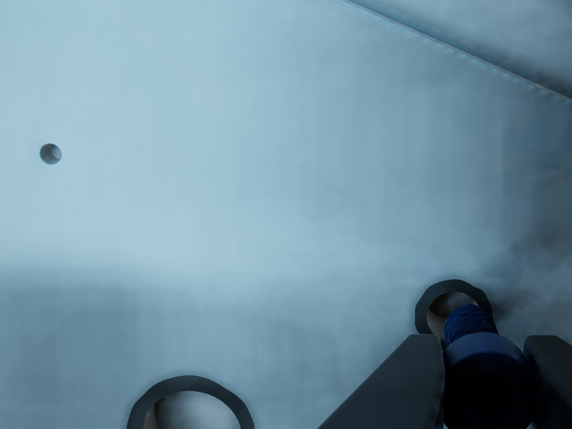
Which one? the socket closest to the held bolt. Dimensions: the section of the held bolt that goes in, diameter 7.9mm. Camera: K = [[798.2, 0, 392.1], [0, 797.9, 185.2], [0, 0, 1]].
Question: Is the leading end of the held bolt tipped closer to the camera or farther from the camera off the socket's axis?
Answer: farther
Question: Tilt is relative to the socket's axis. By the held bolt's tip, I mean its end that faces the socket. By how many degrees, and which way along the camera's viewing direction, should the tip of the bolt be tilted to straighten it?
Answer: 5° toward the camera
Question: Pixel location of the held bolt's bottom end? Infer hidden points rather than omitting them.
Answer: (469, 327)
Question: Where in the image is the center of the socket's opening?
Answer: (453, 316)
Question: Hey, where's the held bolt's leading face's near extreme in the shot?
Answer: (464, 303)
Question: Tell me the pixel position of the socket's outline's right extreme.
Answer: (480, 311)
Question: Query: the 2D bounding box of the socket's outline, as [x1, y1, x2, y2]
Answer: [427, 291, 480, 341]
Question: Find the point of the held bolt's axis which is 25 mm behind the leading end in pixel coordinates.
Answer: (485, 391)
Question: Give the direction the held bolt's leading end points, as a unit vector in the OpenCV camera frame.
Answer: [0.01, -0.14, 0.99]
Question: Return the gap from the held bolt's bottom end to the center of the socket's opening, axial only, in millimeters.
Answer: 5.7 mm
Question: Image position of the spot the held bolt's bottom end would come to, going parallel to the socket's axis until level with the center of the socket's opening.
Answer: (466, 313)
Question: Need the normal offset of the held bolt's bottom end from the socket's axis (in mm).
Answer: 2.1 mm
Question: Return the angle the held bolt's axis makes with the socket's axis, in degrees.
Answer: 5°
